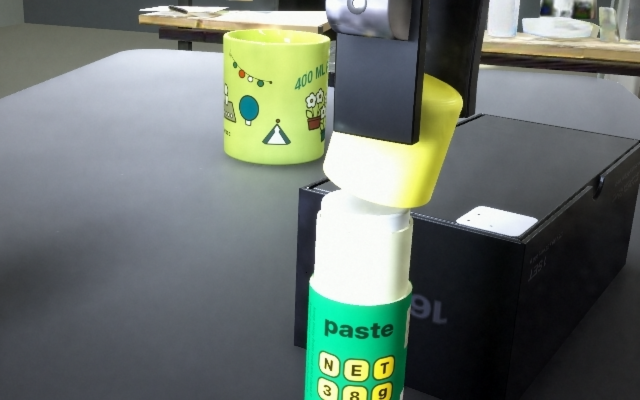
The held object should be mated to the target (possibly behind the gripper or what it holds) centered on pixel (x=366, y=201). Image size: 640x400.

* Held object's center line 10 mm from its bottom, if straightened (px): (379, 145)
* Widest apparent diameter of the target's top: 90 px
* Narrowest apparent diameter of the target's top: 29 px
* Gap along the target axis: 6.3 mm
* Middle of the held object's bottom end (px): (377, 180)
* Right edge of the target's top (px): (411, 204)
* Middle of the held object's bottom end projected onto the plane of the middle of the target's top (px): (375, 202)
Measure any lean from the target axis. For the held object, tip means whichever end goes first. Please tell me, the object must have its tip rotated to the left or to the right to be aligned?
To the right.
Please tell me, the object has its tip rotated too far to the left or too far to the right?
Too far to the left.
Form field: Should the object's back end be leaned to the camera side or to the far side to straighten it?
The back end should be leaned 5° to the far side.
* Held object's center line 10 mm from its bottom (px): (387, 148)
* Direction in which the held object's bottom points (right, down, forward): [-0.25, 0.87, 0.41]
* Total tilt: 14°
